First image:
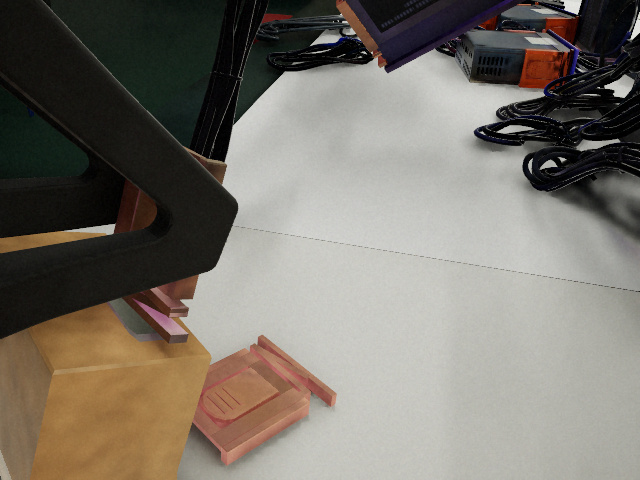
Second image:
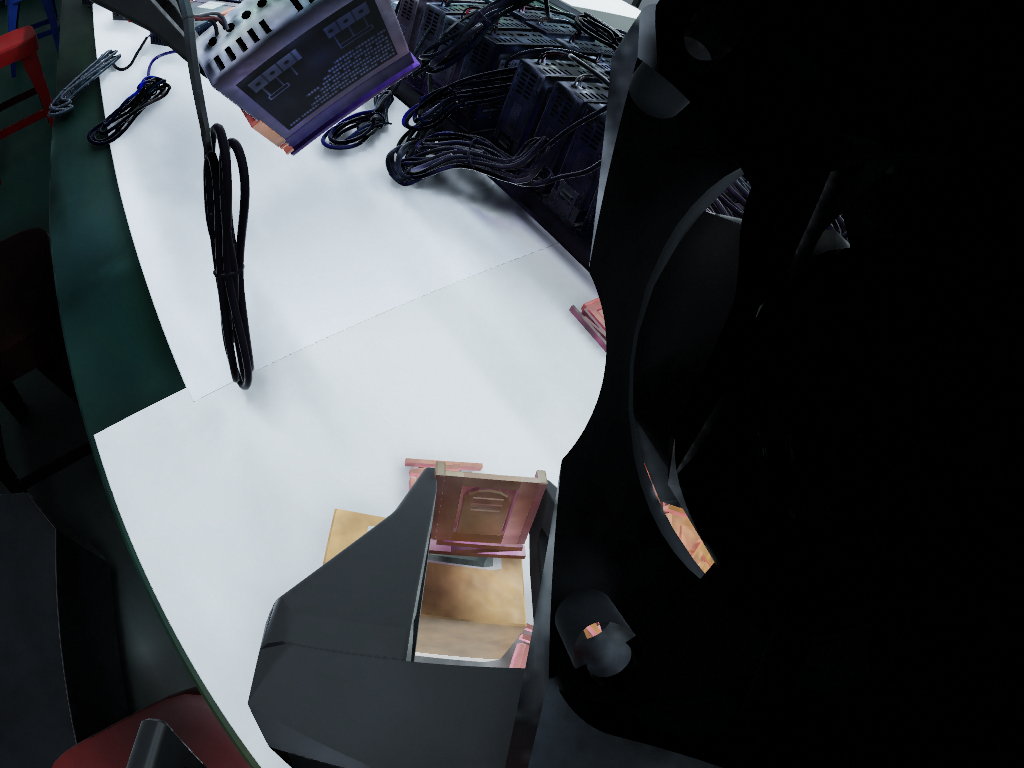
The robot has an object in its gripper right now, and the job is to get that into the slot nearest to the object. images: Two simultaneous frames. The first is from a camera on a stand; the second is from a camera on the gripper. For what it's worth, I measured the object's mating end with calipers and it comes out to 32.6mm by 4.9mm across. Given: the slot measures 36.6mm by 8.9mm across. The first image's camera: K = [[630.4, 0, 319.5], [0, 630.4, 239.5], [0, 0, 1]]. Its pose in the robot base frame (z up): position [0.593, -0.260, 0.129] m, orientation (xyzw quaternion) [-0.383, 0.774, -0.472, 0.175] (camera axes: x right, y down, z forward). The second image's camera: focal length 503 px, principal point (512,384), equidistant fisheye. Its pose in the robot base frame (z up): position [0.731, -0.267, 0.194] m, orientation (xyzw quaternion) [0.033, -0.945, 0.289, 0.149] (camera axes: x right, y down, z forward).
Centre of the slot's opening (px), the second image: (434,548)
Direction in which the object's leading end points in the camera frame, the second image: [-0.20, 0.79, 0.59]

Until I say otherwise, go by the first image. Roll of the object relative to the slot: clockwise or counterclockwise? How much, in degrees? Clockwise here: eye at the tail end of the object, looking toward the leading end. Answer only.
2° counterclockwise
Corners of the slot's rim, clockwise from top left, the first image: (73,254), (109,254), (173,331), (133,334)

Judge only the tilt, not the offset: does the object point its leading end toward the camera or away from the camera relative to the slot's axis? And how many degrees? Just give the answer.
5° toward

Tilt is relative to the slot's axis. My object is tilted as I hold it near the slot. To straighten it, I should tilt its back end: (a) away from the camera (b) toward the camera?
b

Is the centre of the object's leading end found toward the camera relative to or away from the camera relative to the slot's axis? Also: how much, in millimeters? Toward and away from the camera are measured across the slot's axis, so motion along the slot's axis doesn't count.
10.0 mm toward
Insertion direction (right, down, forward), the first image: [-0.31, 0.90, 0.30]
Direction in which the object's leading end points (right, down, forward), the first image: [-0.28, 0.93, 0.22]
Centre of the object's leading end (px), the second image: (471,551)
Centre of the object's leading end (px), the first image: (140,307)
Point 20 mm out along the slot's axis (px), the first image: (139,209)
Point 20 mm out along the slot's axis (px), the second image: (446,511)
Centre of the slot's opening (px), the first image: (119,290)
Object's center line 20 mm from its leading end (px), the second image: (482,511)
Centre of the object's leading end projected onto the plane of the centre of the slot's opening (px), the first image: (137,315)
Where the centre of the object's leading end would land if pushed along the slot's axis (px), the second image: (470,554)

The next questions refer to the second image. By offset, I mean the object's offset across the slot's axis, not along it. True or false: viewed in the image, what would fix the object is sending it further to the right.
False

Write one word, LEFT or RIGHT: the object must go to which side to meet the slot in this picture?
LEFT

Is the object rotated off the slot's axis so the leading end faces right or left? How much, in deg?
5° right

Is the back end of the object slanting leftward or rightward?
It slants leftward.
